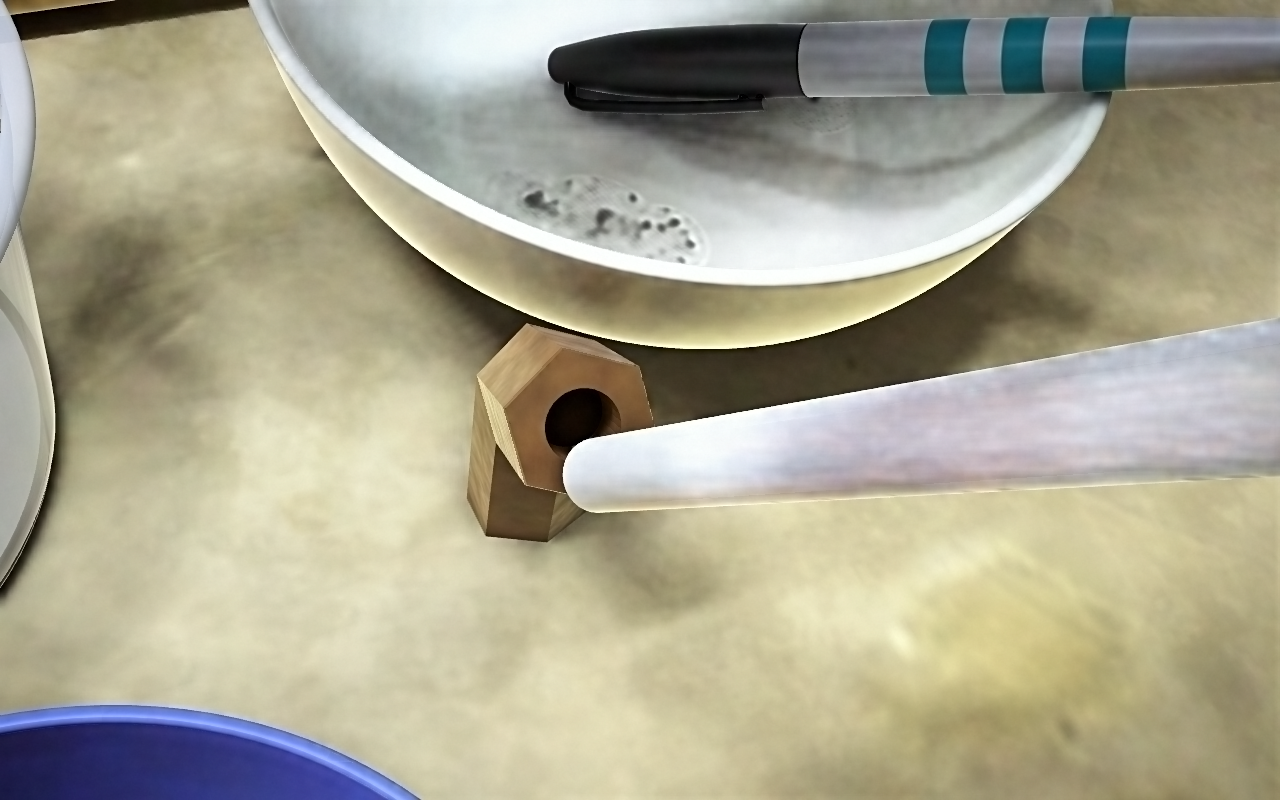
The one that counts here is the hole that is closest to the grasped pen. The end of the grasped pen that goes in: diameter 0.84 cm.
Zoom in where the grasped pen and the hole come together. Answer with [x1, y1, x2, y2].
[390, 290, 760, 660]
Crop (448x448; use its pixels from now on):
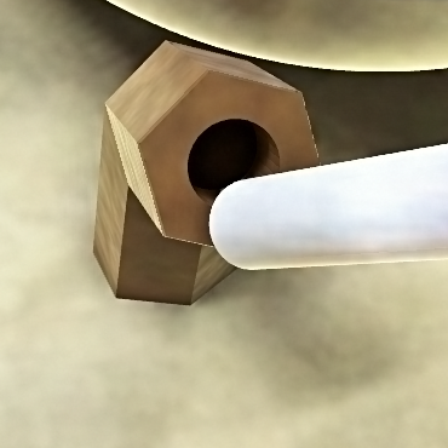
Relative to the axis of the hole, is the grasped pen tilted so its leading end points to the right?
no
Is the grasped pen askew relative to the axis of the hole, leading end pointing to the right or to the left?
left
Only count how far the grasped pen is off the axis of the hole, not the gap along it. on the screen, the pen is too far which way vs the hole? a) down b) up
a
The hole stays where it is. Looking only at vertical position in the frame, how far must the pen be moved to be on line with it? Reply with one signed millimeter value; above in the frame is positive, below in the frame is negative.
+3.9 mm
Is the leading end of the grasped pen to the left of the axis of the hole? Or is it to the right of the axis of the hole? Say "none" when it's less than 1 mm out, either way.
none
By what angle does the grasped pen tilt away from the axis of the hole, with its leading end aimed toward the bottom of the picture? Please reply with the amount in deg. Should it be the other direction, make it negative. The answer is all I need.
14
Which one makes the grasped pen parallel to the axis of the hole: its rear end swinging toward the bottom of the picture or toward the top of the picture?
down
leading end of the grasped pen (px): x=248, y=224
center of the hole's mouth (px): x=234, y=165
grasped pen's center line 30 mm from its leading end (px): x=412, y=205
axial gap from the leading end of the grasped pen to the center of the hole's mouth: 8.9 mm
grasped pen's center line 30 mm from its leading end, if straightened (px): x=330, y=312
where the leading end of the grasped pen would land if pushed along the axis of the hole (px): x=229, y=204
